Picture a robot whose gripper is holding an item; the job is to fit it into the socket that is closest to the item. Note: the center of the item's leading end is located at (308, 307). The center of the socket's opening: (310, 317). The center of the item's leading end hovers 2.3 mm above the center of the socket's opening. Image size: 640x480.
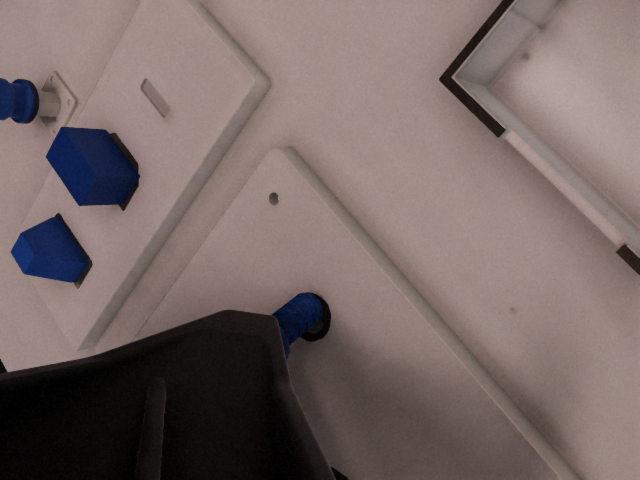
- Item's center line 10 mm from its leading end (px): (288, 323)
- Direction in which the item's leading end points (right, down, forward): [0.47, -0.31, 0.83]
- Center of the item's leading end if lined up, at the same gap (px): (304, 318)
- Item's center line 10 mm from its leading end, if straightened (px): (284, 313)
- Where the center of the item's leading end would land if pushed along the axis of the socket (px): (313, 305)

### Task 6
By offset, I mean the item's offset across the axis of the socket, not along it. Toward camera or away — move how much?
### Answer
2.1 mm away from the camera.

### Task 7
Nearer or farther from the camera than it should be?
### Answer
nearer

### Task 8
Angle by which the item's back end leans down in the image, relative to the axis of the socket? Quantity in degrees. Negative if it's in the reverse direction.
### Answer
+15

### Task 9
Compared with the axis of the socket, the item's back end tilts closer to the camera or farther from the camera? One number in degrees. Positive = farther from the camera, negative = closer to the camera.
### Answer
-1
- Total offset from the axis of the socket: 3.3 mm
